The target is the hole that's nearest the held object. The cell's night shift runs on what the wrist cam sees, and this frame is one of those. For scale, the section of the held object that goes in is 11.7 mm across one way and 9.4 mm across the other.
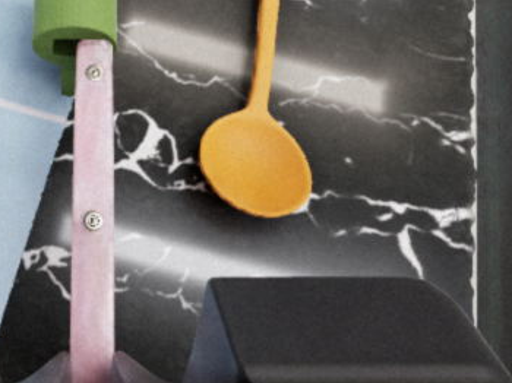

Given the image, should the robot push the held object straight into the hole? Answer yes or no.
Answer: No. Twist the held object 3° clockwise, as seen from its rear end. Move the held object 6 mm left and 4 mm to the far side. Then slide it straight in.

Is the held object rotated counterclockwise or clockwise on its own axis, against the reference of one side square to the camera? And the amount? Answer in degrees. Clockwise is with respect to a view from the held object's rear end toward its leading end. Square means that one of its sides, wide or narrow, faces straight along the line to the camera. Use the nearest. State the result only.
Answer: 2° clockwise

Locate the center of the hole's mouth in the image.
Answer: (74, 47)

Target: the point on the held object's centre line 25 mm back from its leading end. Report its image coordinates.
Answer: (93, 116)

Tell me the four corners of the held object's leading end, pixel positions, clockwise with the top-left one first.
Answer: (77, 37), (111, 38), (109, 51), (77, 50)

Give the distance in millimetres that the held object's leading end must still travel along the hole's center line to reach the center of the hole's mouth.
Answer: 1 mm

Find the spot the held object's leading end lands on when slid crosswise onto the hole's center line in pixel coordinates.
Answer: (74, 49)

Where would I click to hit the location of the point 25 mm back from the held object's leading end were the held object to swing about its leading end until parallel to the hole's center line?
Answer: (93, 116)
